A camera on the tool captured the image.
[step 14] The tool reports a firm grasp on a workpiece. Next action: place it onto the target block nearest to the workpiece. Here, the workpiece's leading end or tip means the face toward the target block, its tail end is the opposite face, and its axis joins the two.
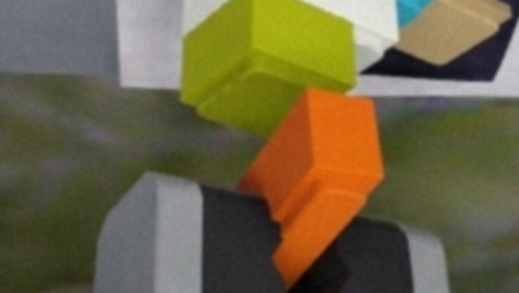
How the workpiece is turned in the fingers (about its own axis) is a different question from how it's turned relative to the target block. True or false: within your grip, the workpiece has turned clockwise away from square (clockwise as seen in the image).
False
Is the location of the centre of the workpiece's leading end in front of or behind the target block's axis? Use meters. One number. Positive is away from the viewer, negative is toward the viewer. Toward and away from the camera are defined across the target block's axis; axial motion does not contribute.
-0.0034
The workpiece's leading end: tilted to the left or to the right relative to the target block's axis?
Left
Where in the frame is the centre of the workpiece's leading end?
[282, 169]
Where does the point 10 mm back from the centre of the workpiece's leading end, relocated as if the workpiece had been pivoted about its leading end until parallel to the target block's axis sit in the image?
[283, 251]
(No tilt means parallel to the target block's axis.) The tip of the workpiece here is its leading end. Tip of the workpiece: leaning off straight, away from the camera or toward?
Away
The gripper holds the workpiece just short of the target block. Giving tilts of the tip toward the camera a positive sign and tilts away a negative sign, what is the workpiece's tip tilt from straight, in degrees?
-5.0°
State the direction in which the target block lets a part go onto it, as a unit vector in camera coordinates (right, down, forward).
[-0.02, -0.81, 0.59]
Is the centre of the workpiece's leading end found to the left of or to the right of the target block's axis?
Right
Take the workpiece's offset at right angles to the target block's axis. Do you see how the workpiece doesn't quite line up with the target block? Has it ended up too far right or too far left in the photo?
It's ended up too far right.
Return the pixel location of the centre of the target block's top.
[267, 107]
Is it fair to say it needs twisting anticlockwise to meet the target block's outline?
No
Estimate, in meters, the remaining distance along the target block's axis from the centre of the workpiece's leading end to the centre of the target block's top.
0.0100 m
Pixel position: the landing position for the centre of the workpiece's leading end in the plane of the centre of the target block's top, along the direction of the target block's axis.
[281, 93]
